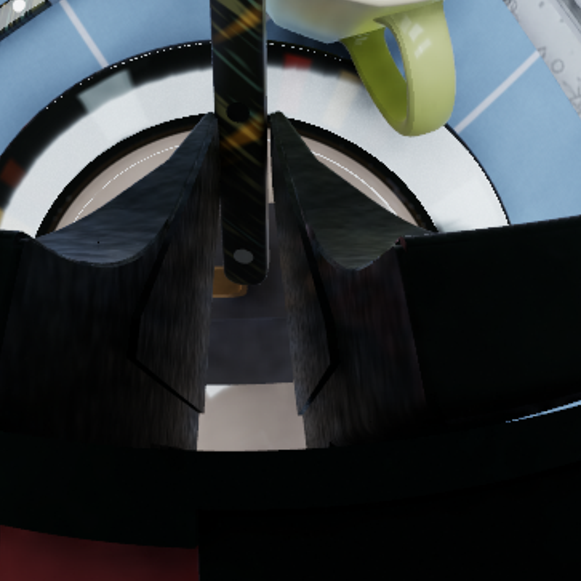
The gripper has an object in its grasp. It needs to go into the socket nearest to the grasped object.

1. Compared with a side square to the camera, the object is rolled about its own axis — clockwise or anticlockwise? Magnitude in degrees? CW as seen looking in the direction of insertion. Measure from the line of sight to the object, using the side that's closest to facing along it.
Clockwise, 10°

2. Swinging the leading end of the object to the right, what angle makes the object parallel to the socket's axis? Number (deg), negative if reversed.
-1

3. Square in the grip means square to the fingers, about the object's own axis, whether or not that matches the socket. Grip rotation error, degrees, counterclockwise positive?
-8°

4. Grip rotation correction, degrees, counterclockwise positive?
+8°

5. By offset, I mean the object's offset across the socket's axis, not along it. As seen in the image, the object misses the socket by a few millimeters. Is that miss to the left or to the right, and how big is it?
To the right, 9 mm

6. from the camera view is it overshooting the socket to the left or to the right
to the right

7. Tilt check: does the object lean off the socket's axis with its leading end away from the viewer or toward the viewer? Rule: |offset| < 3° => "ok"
ok

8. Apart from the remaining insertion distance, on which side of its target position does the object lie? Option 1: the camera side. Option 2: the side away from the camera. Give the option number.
1

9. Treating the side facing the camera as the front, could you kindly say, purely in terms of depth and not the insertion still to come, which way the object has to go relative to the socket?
Toward the back
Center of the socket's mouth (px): (216, 281)
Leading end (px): (247, 277)
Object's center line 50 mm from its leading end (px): (241, 135)

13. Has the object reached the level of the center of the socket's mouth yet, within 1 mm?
No
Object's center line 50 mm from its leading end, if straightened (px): (243, 133)
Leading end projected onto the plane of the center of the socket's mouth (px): (247, 285)
